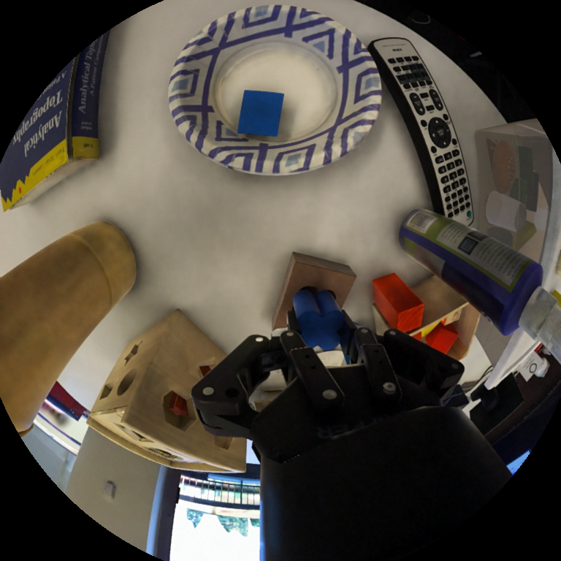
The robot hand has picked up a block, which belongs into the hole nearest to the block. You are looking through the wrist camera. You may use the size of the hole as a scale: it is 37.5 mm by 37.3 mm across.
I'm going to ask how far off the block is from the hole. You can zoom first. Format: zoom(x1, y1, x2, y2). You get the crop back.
zoom(260, 270, 360, 370)
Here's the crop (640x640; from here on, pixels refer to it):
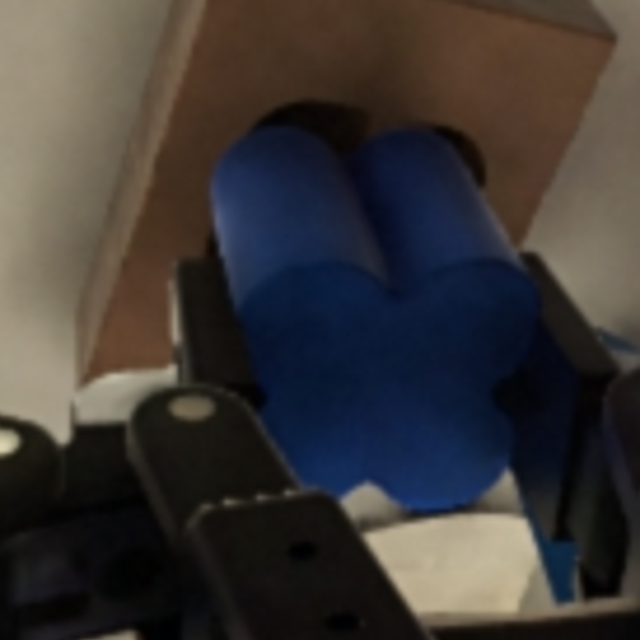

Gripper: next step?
Tilt the block's back end 9° away from the viewer, pivoting on its leading end. Twist it 13° clockwise, as seen from its back end. Move the block 2 mm to the right. Then guide it straight in.

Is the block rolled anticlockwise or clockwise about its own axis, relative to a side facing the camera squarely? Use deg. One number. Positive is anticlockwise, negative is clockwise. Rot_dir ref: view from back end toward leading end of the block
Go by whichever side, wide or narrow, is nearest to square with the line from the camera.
-21
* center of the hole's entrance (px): (343, 221)
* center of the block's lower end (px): (334, 242)
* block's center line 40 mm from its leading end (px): (385, 400)
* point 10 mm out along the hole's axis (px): (356, 263)
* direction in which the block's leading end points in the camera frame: [-0.02, -0.35, 0.94]
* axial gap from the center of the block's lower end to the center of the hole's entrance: 4 mm
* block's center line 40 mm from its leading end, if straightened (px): (388, 438)
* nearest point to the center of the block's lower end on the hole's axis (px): (349, 240)
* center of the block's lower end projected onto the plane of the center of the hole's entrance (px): (329, 224)
